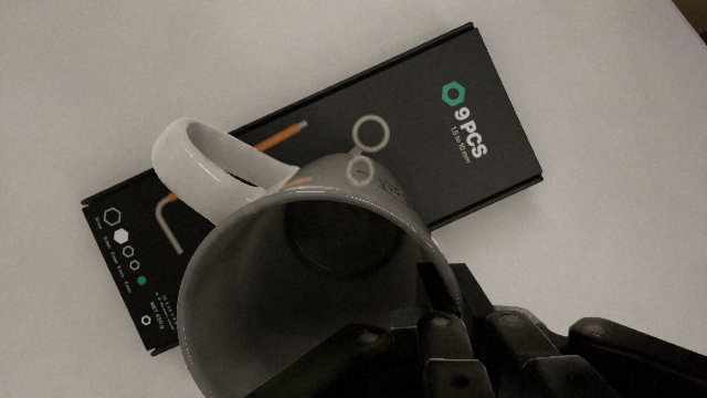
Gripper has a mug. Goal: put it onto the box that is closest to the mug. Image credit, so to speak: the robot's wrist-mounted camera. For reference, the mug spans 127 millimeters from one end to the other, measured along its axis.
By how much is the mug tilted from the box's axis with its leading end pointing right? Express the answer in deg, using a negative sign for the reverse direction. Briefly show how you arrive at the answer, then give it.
Leading end at (345, 217)
50 mm back along its center line: (338, 247)
If it were straight, that would be at (342, 224)
The difference has a component of 4.4 px left
At about 2.28 px/mm, that's 4.4 / 2.28 = 1.9 mm
Its tail end leans asin(1.9 / 50) = 2° that way, so its leading end points right
Answer: 2
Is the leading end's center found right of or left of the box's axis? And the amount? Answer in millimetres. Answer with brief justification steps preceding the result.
Leading end at (345, 217), box at (311, 190)
Gap along the axis ≈ 9.7 mm
Pushed straight on, it lands at (345, 216)
Its miss has a component of 34.4 px right
Scale that way ≈ 1.79 px/mm
Offset = 34.4 / 1.79 = 19.2 mm
Answer: Right, 19.2 mm
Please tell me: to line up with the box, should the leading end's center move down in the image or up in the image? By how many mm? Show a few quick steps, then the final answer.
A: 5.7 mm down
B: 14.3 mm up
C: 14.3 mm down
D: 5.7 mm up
Leading end at (345, 217), box at (311, 190)
Gap along the axis ≈ 9.7 mm
Pushed straight on, it lands at (345, 216)
Its miss has a component of 25.8 px down in the image
Scale that way ≈ 1.8 px/mm
Offset = 25.8 / 1.8 = 14.3 mm
Answer: B
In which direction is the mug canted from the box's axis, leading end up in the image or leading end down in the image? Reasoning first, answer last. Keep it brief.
Leading end at (345, 217)
50 mm back along its center line: (338, 247)
If it were straight, that would be at (342, 224)
The difference has a component of 23.4 px down in the image
At about 2.28 px/mm, that's 23.4 / 2.28 = 10.3 mm
Its tail end leans asin(10.3 / 50) = 12° that way, so its leading end points up in the image
Answer: Up
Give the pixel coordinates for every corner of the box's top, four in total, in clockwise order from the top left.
(79, 208), (478, 25), (544, 173), (146, 353)
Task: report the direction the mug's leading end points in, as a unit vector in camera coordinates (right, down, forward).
[0.04, -0.22, 0.97]
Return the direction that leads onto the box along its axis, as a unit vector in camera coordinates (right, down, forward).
[0.00, -0.02, 1.00]
